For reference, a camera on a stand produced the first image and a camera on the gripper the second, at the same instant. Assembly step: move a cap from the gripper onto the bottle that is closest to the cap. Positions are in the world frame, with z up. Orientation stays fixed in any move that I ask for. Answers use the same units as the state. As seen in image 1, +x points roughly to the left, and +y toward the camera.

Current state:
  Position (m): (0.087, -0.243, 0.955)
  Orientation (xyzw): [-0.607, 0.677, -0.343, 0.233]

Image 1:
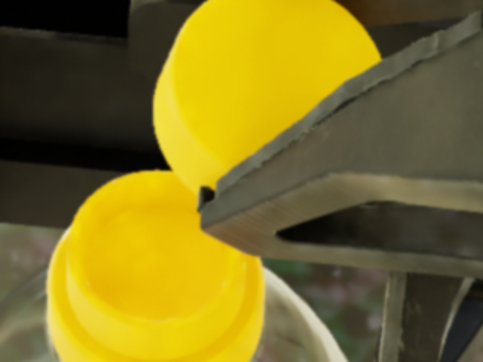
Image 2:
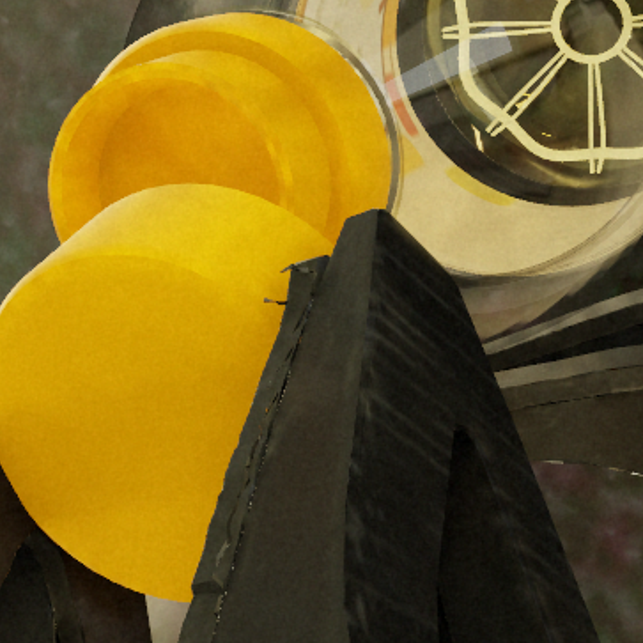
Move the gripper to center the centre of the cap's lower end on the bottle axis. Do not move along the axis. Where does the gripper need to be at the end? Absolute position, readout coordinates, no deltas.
(0.101, -0.236, 0.955)
